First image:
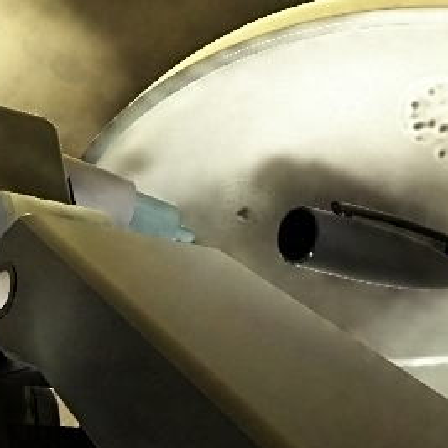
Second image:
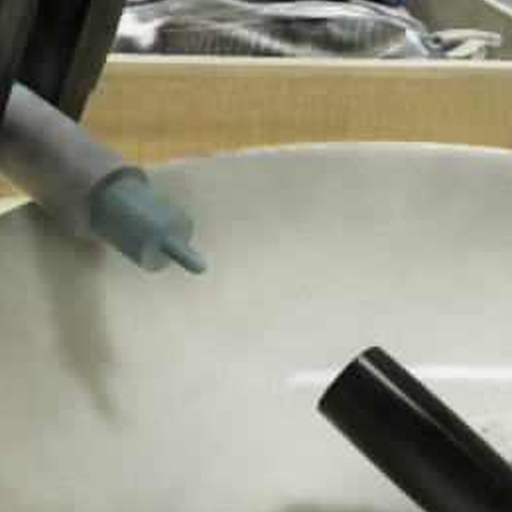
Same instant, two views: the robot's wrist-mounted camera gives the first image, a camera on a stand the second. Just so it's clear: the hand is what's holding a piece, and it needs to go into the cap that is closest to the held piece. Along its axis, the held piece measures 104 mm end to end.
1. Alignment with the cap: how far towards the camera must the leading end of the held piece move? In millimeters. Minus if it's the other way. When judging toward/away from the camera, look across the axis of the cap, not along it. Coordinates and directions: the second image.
-5
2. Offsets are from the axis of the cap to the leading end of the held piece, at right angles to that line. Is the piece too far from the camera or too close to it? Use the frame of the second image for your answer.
Too close to the camera, by 5 mm.
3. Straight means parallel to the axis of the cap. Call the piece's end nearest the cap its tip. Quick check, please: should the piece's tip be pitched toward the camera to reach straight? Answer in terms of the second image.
No
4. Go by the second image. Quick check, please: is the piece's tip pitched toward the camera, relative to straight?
Yes
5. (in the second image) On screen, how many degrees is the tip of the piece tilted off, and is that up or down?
6°, up
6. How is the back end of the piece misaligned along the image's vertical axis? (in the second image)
Tilted down
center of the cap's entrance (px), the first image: (296, 234)
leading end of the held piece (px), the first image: (193, 237)
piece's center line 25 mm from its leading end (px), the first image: (78, 196)
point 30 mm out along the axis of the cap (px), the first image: (178, 204)
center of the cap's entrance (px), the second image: (347, 377)
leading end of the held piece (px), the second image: (204, 270)
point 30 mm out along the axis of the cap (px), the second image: (193, 237)
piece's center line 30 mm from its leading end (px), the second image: (41, 152)
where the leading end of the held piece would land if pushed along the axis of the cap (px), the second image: (329, 384)
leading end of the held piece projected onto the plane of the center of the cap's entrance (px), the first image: (283, 258)
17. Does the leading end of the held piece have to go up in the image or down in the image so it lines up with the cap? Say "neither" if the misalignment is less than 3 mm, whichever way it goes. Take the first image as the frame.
up
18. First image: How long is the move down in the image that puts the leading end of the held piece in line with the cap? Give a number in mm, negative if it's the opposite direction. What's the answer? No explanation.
-5
